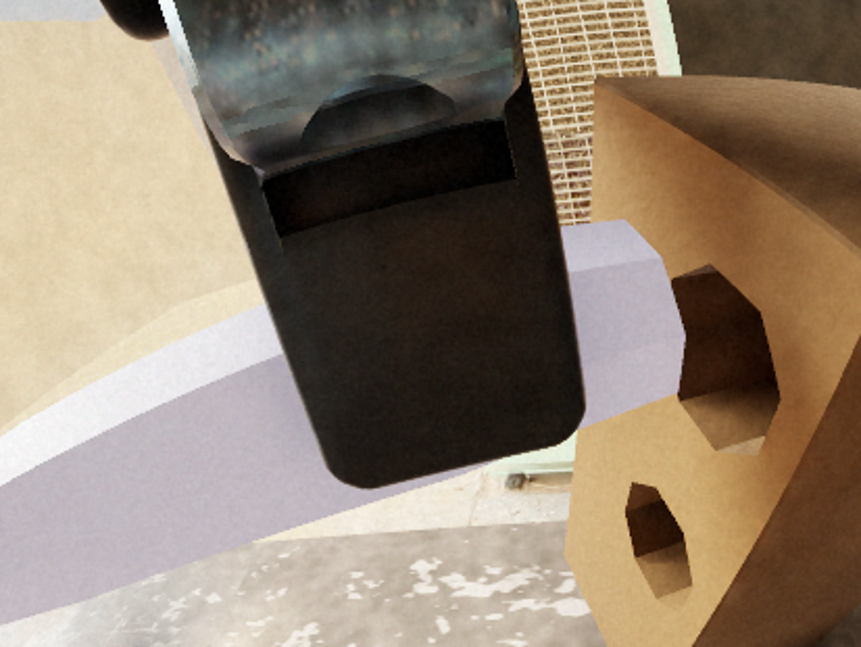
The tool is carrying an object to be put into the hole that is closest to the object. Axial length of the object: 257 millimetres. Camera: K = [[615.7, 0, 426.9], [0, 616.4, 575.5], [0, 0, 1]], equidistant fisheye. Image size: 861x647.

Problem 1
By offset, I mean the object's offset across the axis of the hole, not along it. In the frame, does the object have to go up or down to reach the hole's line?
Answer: It has to go down in the frame.
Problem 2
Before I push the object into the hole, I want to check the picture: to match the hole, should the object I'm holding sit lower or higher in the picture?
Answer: lower
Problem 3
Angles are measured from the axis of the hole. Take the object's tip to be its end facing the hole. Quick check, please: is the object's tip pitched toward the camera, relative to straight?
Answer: Yes
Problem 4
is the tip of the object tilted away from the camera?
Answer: no
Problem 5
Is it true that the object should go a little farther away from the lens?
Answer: Yes
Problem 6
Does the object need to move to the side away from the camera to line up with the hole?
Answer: Yes
